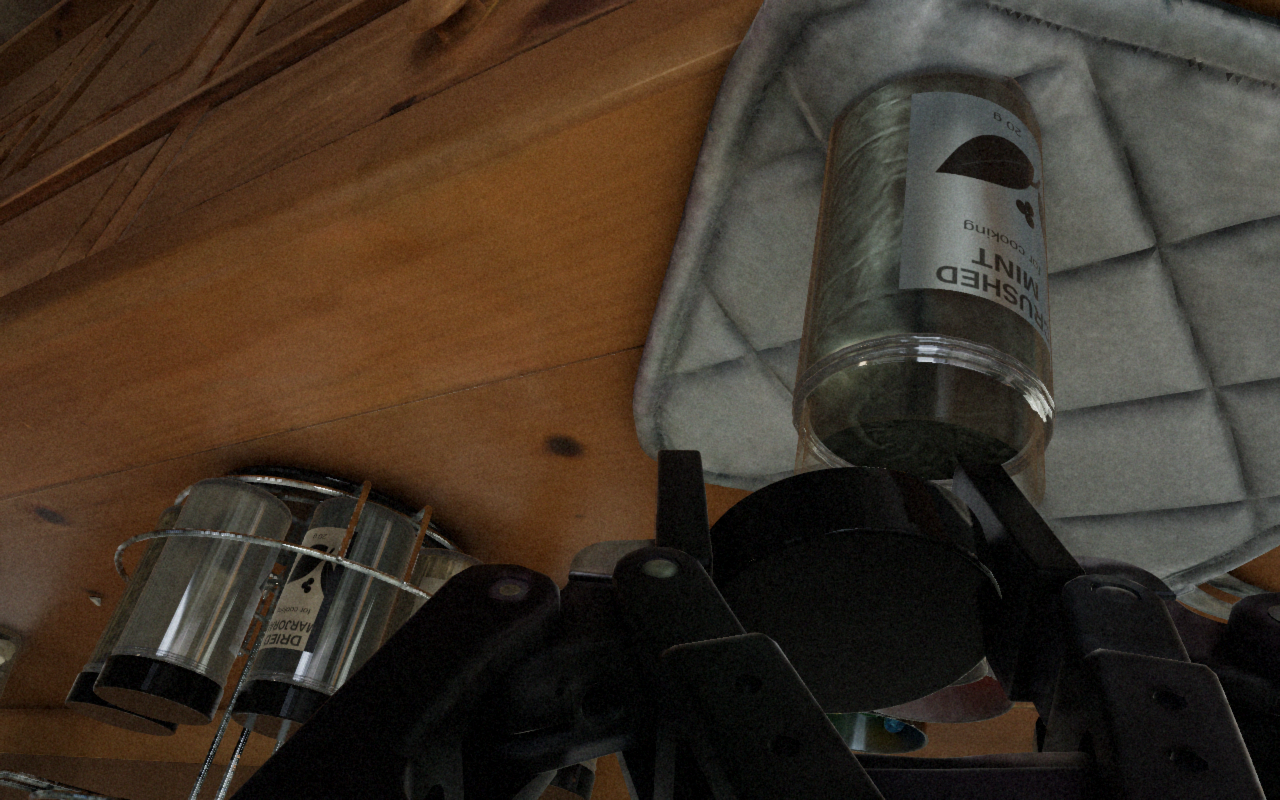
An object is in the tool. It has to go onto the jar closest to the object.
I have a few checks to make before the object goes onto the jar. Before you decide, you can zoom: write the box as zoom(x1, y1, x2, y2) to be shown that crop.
zoom(510, 150, 1160, 800)
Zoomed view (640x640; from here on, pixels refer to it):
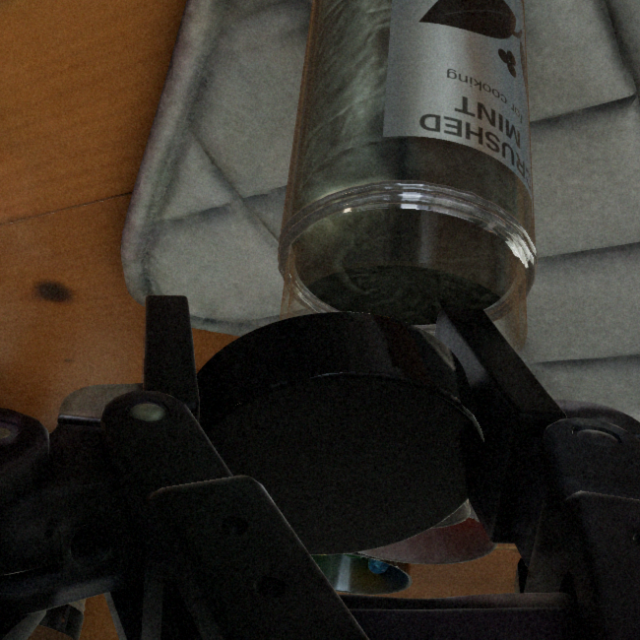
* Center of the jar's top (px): x=399, y=330
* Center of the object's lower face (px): x=323, y=411
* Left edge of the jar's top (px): x=278, y=320
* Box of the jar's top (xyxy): [278, 261, 528, 388]
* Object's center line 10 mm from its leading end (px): x=332, y=462
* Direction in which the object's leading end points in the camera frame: [0.02, -0.65, 0.76]
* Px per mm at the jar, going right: 6.1
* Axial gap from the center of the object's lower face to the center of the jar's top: 18 mm
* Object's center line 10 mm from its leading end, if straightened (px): x=318, y=469
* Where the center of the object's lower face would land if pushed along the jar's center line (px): x=332, y=318

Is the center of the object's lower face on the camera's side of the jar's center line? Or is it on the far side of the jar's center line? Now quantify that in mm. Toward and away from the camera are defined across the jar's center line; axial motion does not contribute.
Camera's side, 2 mm

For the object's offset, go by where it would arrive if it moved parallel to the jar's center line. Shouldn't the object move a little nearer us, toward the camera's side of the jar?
No

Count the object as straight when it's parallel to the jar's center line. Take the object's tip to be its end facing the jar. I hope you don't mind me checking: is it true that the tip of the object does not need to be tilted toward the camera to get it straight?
No

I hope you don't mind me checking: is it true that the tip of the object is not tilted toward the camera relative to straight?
Yes

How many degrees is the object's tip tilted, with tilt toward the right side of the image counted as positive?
-12°

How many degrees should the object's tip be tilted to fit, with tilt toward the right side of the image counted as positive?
12°
